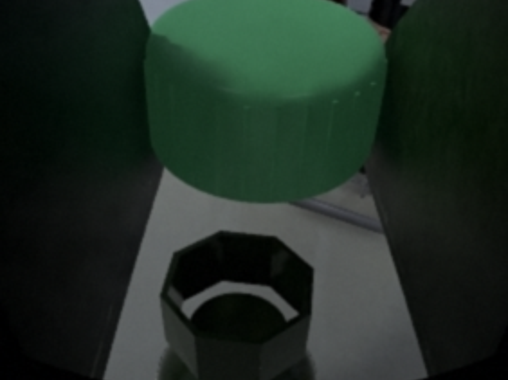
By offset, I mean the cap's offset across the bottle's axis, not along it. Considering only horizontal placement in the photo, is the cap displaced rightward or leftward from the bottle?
It's displaced rightward.
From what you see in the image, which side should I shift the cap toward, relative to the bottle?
The left
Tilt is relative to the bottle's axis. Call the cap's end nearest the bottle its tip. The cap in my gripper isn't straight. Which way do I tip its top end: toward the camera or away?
Away from the camera.
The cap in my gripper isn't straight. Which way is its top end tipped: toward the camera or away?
Toward the camera.
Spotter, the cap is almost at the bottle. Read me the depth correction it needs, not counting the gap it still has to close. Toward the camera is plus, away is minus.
+3.5 mm
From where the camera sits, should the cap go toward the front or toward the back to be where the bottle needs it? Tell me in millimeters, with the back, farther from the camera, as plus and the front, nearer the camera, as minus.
-3.5 mm
